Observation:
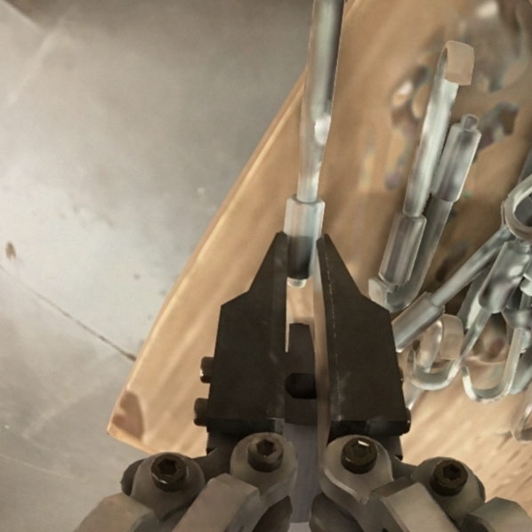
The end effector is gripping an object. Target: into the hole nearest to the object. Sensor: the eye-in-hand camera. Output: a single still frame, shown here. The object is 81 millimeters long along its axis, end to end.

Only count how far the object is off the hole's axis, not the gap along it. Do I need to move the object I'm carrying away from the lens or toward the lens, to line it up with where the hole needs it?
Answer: I need to move it toward the lens.
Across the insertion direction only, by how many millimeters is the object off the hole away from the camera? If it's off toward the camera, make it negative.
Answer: +8.1 mm
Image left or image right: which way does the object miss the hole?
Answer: Image left
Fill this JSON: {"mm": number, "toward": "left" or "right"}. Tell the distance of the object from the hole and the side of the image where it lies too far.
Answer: {"mm": 4.7, "toward": "left"}
